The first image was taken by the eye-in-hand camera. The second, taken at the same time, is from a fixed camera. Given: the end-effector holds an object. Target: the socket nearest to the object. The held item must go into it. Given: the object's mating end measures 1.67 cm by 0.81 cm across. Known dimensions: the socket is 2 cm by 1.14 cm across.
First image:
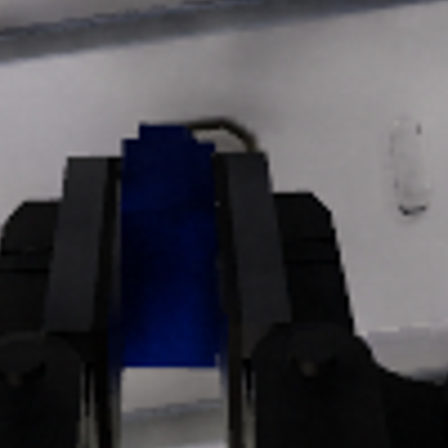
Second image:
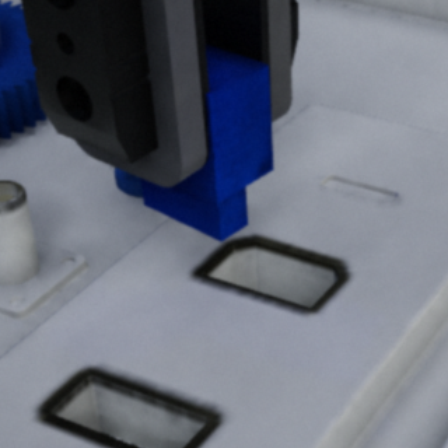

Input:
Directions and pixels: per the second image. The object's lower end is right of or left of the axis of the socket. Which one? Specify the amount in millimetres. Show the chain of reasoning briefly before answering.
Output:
Leading end at (200, 212), socket at (275, 270)
Gap along the axis ≈ 11.3 mm
Pushed straight in, it lands at (206, 271)
Its miss has a component of 68.8 px left
Scale that way ≈ 6.34 px/mm
Offset = 68.8 / 6.34 = 10.9 mm
So: Left, 10.9 mm

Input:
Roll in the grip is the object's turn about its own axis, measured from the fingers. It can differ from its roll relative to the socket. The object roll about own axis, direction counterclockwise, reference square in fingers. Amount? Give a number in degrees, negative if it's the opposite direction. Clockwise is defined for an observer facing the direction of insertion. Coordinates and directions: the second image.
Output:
-3

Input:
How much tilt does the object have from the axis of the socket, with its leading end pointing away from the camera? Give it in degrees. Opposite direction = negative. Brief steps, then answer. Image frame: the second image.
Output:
Leading end at (200, 212)
10 mm back along its center line: (195, 156)
If it were straight, that would be at (194, 156)
The difference has a component of 0.3 px farther from the camera
At about 3.34 px/mm, that's 0.3 / 3.34 = 0.1 mm
Its rear end leans asin(0.1 / 10) = 1° that way, so its leading end points closer to the camera
So: -1

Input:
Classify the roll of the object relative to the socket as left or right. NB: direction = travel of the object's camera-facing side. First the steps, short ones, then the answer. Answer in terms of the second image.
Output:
Across its leading end, its midline runs from (181, 223) to (218, 201)
Matched to the socket, that would run from (185, 224) to (214, 200)
So it's rolled about 10° left
So: Left

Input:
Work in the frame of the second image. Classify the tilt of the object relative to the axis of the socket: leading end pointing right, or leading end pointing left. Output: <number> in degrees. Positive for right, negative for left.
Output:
0
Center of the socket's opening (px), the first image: (211, 195)
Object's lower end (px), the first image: (166, 179)
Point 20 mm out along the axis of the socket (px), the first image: (215, 276)
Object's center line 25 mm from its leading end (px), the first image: (169, 288)
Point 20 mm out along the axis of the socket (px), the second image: (268, 163)
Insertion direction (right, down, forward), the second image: [-0.03, 0.85, 0.53]
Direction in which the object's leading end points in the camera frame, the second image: [-0.03, 0.85, 0.52]
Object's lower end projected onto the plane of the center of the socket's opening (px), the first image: (165, 138)

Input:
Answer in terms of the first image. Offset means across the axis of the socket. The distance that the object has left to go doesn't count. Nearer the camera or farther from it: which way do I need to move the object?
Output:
Farther from it.

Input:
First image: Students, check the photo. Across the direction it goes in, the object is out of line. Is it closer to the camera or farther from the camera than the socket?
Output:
Closer

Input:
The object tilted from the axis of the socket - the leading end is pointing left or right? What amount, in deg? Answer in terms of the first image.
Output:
Left, 1°
